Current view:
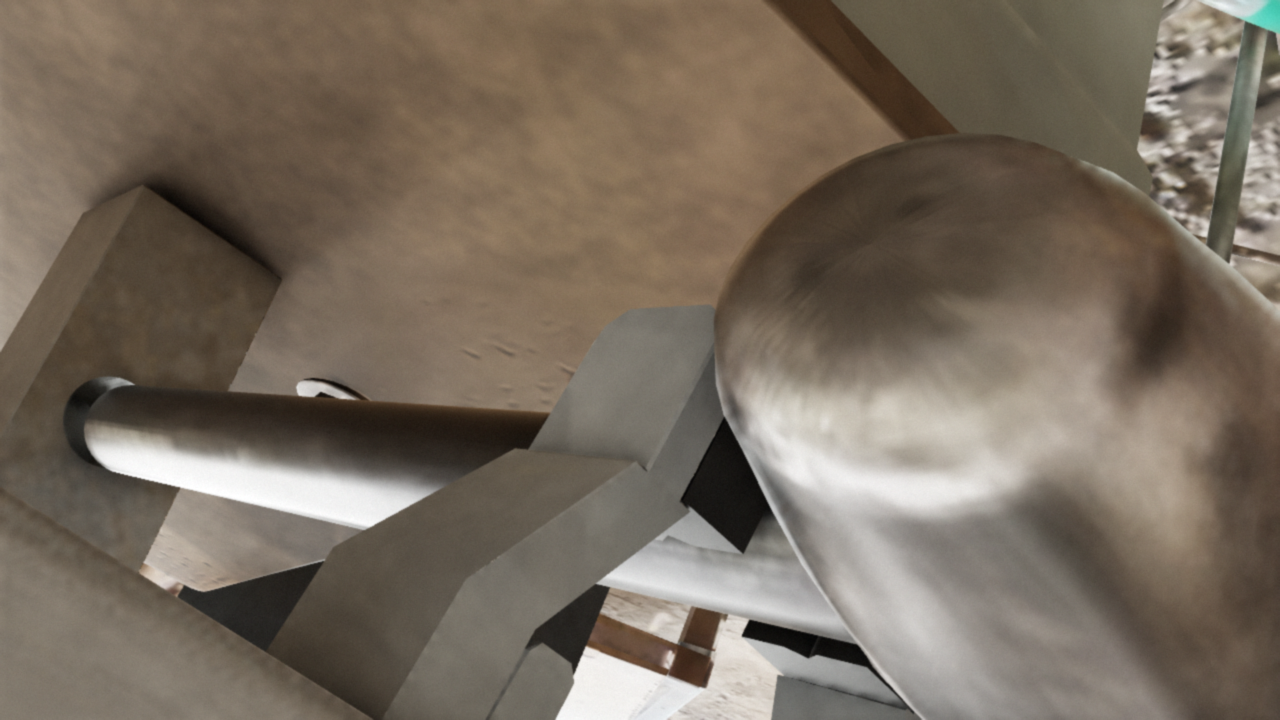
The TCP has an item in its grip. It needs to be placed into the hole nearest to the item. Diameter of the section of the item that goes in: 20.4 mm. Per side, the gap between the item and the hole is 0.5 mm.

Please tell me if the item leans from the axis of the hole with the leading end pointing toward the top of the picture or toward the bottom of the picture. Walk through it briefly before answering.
Leading end at [130, 429]
50 mm back along its center line: [217, 441]
If it were straight, that would be at [242, 409]
The difference has a component of 26.7 px toward the bottom of the picture
At about 5.11 px/mm, that's 26.7 / 5.11 = 5.2 mm
Its tail end leans asin(5.2 / 50) = 6° that way, so its leading end points toward the top of the picture
Answer: Up

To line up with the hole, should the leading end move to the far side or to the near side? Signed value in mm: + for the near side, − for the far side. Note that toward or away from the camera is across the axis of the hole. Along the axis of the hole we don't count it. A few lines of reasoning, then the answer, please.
Leading end at [130, 429], hole at [110, 422]
Gap along the axis ≈ 6.6 mm
Pushed straight in, it lands at [117, 431]
Its miss has a component of 4.9 px to the far side
Scale that way ≈ 4.36 px/mm
Offset = 4.9 / 4.36 = 1.1 mm
Answer: 1.1

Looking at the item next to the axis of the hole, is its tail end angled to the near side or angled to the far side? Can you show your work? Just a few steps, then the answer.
If it were straight, the item would be seen about 25° from end-on
It's seen about 18° from end-on
Its tail end leans 25 - 18 = 7° to the near side, so its leading end points to the far side
Answer: Near side
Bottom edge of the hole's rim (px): [119, 468]
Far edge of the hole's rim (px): [155, 414]
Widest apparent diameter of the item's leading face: 93 px
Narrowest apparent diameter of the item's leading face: 88 px
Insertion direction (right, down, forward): [-0.72, 0.12, 0.68]
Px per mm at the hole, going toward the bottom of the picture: 4.4
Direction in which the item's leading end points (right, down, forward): [-0.65, -0.01, 0.76]
